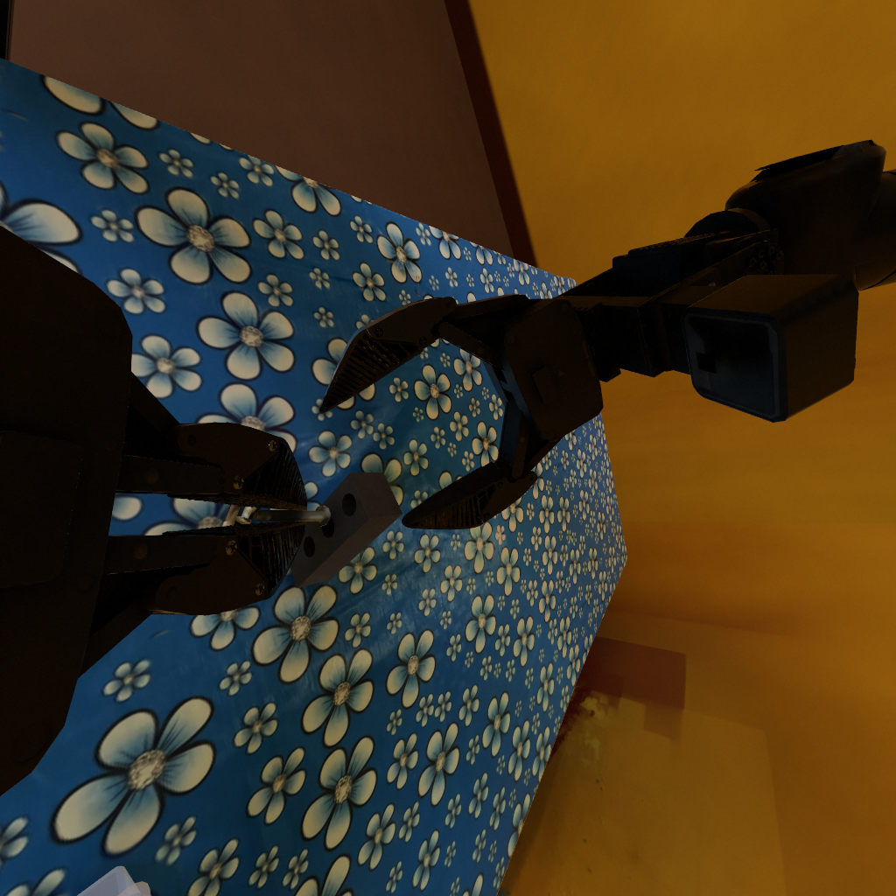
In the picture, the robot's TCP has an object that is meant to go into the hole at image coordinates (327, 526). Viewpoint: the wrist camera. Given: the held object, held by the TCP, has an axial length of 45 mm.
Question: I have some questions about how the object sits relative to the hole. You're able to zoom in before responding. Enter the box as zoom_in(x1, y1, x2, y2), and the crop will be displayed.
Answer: zoom_in(220, 460, 370, 610)
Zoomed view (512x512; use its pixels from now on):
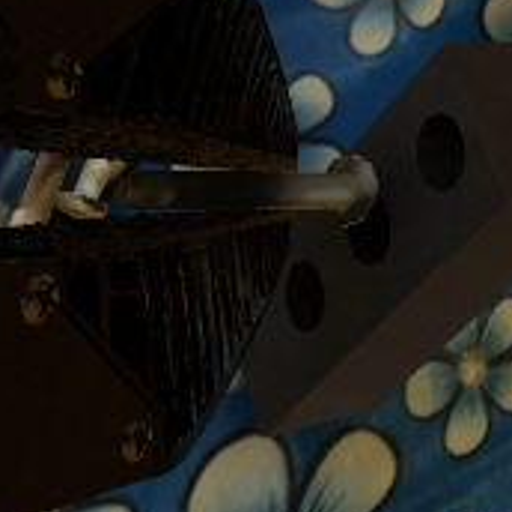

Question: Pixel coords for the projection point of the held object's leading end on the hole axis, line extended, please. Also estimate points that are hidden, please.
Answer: x=335, y=232

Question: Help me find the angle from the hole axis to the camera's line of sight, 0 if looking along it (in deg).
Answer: 56°

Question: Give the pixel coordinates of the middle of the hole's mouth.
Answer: x=368, y=228

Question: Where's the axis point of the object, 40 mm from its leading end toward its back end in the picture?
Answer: x=154, y=190

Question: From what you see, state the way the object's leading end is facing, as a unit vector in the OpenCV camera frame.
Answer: [0.42, 0.16, 0.89]

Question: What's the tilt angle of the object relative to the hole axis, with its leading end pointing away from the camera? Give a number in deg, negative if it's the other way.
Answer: 14

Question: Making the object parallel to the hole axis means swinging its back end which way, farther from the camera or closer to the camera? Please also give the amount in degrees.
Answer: farther, 14°

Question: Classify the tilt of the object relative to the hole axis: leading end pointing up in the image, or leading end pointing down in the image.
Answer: down

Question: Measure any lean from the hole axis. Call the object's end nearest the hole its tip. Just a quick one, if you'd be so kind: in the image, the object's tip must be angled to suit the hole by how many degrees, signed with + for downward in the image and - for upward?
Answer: -4°

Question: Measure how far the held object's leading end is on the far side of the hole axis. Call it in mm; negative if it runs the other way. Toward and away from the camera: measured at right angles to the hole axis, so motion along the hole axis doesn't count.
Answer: -8.2

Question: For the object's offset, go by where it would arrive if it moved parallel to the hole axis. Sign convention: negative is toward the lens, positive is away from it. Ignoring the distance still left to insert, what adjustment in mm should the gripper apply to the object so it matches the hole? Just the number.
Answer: 8.2

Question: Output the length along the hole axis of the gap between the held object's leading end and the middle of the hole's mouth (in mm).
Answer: 6.6 mm

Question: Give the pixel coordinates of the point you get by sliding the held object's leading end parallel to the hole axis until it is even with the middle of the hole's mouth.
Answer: x=393, y=186
